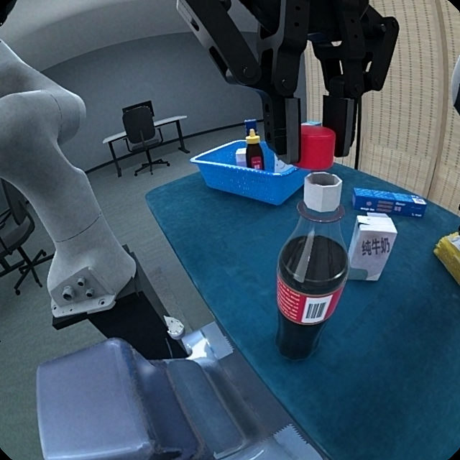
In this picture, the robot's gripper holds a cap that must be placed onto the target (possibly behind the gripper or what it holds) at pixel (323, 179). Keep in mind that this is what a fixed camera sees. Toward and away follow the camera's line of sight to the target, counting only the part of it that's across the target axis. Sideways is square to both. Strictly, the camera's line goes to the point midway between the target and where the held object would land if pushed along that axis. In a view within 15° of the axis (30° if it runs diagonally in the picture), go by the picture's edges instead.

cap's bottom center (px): [309, 160]
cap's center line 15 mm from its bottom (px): [310, 137]
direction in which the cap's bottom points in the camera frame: [0.12, 0.77, 0.63]
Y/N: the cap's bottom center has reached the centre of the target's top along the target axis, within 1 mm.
no
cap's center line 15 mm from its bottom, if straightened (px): [309, 137]
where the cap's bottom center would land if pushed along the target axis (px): [309, 176]
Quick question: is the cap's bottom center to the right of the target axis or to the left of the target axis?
left
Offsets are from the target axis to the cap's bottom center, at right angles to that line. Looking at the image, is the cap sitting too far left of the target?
Yes
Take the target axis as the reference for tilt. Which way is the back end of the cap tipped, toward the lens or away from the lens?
Toward the lens
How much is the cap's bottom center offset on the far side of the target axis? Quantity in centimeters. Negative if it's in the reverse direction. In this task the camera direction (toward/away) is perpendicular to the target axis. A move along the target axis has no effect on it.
0.18
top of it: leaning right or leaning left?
right
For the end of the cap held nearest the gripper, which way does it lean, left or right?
right
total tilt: 4°
